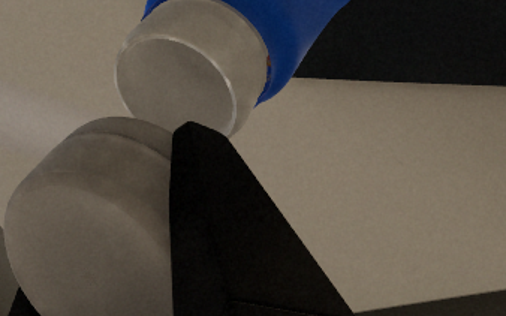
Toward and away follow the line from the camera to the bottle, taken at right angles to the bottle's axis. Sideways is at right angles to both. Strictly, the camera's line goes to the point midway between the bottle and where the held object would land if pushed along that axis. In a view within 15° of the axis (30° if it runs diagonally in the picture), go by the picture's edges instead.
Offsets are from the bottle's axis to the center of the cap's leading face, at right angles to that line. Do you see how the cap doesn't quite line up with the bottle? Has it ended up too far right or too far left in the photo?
It's ended up too far right.
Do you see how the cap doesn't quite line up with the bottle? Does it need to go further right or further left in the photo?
It needs to go further left.
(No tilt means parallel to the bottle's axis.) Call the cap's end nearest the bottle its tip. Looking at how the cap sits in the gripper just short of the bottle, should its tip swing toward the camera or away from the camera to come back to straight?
Its tip should swing 9° toward the camera.
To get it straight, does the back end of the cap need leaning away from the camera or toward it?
Away from the camera
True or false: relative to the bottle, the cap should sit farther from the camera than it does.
False
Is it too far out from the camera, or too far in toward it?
Too far out from the camera, 8.1 mm.
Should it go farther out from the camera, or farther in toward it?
Farther in toward the camera, 8.1 mm.
